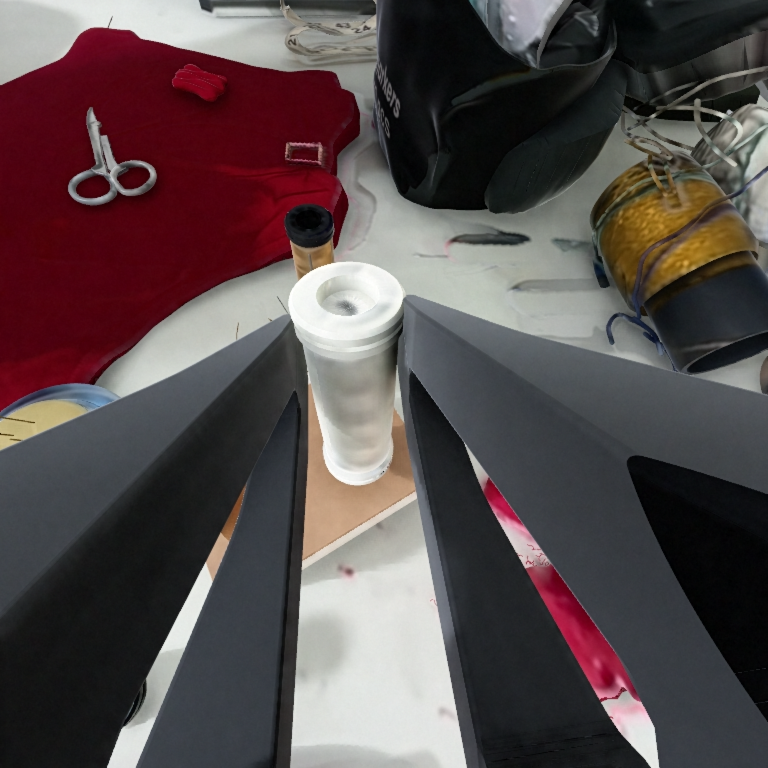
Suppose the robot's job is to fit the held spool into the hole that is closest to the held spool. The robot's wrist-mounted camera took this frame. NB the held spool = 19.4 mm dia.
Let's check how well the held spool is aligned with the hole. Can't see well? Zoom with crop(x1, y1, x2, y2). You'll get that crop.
crop(210, 270, 540, 600)
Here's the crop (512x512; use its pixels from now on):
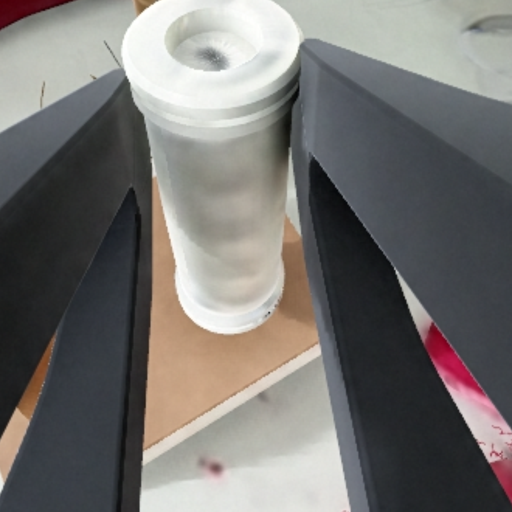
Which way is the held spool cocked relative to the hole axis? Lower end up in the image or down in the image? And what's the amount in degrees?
down, 12°
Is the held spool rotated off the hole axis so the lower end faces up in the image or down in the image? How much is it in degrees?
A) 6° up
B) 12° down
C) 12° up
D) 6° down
B
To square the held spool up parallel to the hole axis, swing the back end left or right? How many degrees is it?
right, 2°
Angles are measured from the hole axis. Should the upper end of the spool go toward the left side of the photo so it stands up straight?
No
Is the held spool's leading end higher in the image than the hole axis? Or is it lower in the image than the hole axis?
lower
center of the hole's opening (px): [229, 277]
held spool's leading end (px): [230, 285]
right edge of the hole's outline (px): [284, 278]
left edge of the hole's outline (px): [174, 276]
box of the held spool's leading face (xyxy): [178, 240, 283, 335]
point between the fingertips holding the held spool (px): [217, 102]
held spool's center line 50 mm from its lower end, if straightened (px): [232, 163]
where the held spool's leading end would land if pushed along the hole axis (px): [230, 301]
